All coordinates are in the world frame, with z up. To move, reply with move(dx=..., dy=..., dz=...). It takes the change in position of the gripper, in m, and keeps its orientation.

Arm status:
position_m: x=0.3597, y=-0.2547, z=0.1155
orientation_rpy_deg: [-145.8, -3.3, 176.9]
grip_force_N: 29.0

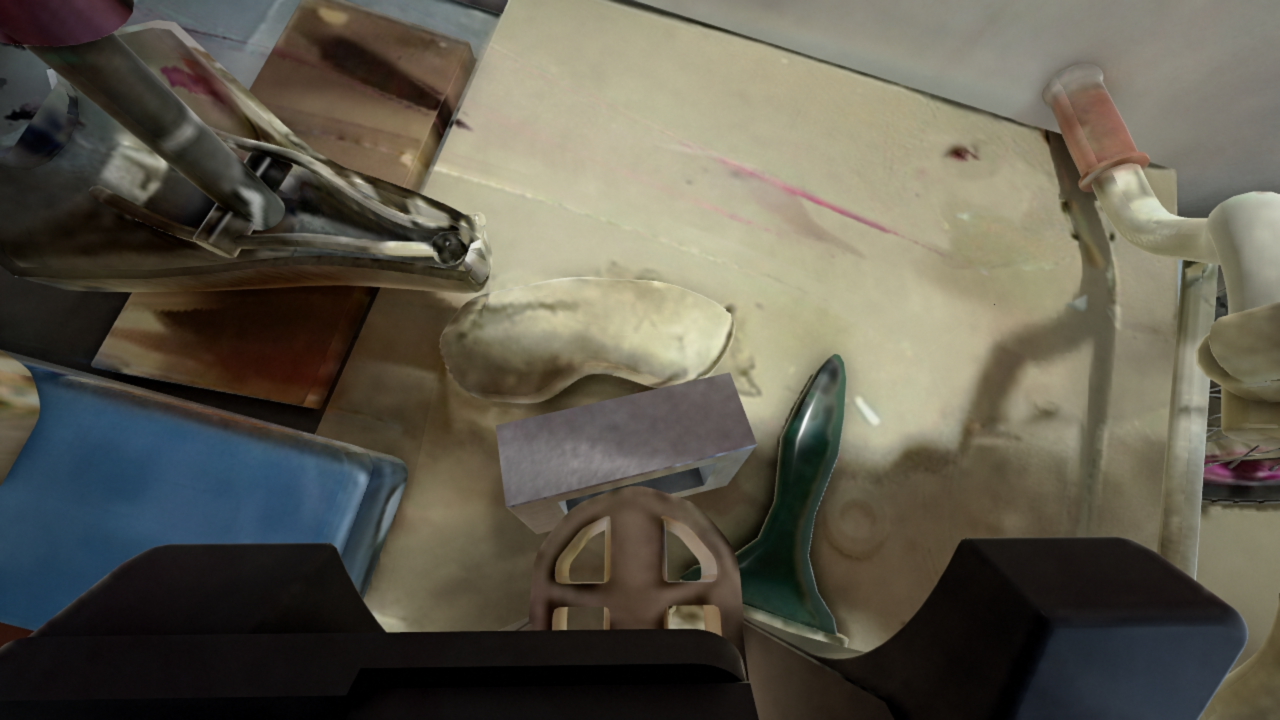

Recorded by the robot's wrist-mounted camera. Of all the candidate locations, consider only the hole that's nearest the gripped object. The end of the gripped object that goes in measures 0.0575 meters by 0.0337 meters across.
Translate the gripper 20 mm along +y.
move(dx=0.0000, dy=0.0200, dz=0.0000)
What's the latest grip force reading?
29.0 N
